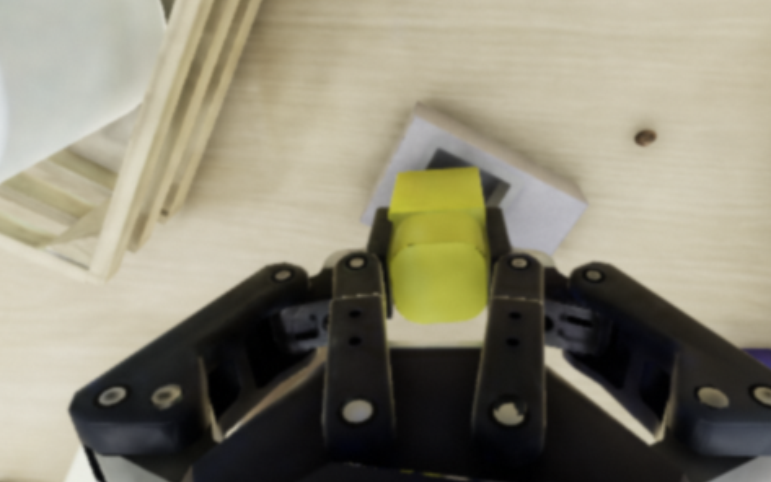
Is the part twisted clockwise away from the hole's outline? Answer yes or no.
No

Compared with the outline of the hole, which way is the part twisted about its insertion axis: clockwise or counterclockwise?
It's twisted counterclockwise.

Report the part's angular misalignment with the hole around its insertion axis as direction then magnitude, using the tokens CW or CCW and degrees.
CCW 32

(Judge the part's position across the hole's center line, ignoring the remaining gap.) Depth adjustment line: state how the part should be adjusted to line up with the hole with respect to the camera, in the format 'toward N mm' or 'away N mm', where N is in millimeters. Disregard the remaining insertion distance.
toward 1.9 mm

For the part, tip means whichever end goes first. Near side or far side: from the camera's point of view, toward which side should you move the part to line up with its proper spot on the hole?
Near side

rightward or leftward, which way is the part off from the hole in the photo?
leftward

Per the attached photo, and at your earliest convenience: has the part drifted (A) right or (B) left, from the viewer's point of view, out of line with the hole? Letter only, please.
B

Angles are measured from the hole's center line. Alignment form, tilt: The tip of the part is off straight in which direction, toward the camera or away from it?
The tip is off straight by 2° away from the camera.
